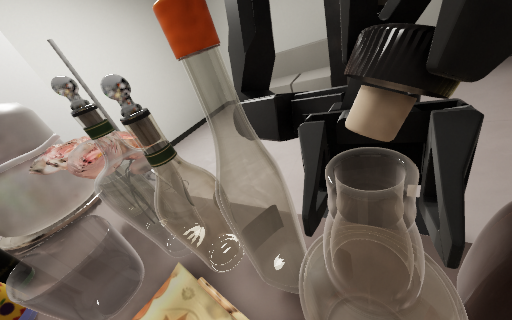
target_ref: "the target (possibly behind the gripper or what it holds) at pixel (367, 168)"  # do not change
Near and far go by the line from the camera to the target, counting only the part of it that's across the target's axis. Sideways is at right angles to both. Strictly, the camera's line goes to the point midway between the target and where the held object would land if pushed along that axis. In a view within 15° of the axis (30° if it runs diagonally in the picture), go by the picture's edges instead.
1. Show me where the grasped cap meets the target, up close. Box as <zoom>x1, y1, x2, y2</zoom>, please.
<zoom>240, 0, 500, 260</zoom>
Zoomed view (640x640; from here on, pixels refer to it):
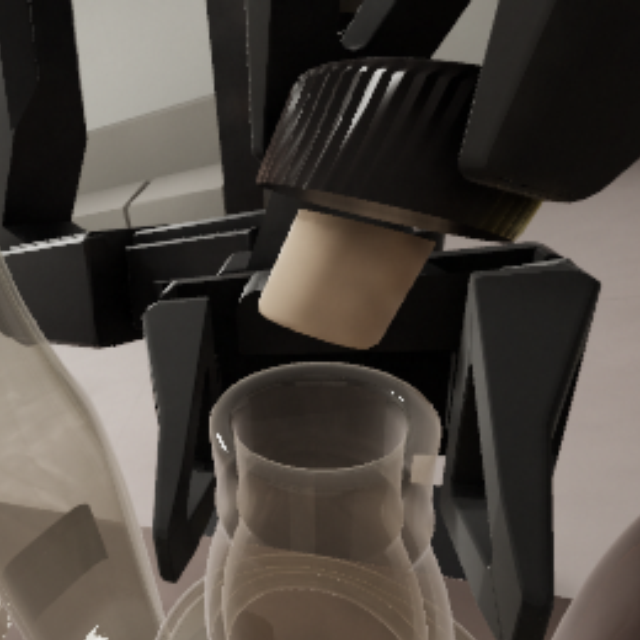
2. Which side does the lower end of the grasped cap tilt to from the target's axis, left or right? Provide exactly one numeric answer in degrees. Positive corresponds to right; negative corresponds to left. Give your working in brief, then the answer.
Lower end at x=312, y=327
20 mm back along its center line: x=392, y=169
If it were straight, that would be at x=310, y=174
The difference has a component of 88.0 px right
At about 10.52 px/mm, that's 88.0 / 10.52 = 8.4 mm
Its back end leans asin(8.4 / 20) = 25° that way, so its lower end points left
Final answer: -25
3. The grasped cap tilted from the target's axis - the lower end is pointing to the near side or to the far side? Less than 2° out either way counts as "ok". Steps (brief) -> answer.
If it were straight, the grasped cap would be seen about 61° from end-on
It's seen about 82° from end-on
Its back end leans 82 - 61 = 21° to the far side, so its lower end points to the near side
Final answer: Near side
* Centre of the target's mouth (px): x=312, y=414
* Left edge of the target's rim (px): x=231, y=413
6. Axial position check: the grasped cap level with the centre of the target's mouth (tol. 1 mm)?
No
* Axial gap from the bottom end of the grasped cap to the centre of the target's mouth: 14.9 mm
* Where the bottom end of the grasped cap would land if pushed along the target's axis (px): x=313, y=414
